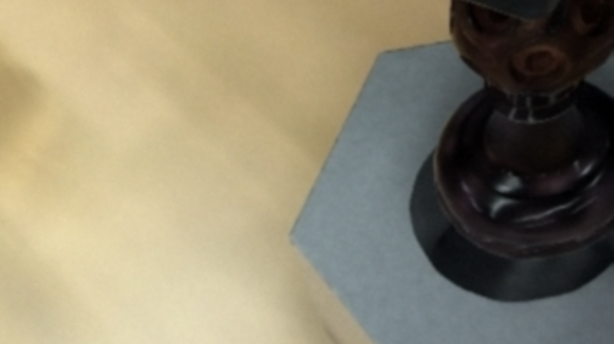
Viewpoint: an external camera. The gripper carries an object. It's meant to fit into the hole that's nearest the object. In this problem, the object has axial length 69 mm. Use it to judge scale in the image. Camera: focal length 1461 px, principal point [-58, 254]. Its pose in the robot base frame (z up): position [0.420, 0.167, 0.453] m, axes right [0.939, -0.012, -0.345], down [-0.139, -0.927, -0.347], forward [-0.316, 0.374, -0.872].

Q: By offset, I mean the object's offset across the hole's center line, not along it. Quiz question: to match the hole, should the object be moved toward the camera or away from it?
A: Toward it
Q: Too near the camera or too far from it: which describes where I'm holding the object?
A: Too far from it.
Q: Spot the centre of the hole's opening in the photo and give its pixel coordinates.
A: [519, 204]
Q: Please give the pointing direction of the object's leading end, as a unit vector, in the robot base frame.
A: [0.01, -0.13, -0.99]
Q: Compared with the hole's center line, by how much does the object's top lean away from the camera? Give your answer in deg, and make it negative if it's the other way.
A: 7.4
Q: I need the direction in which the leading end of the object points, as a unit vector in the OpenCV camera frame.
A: [0.35, 0.46, 0.81]
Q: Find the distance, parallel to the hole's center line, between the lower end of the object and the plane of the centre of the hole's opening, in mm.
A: 2 mm
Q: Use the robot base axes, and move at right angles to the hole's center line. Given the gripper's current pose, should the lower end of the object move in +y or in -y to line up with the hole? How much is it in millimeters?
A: -y, 3 mm
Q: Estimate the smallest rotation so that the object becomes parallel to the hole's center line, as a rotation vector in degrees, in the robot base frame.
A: [8, 0, 0]
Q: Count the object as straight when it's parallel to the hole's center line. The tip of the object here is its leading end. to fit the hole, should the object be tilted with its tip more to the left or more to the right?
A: left
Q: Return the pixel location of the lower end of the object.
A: [535, 181]
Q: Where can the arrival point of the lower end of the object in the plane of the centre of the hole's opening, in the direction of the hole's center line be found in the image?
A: [535, 186]
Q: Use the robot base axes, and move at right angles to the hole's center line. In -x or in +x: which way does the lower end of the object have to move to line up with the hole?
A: -x
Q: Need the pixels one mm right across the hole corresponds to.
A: 7.1
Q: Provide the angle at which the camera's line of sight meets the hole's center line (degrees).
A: 22.2°
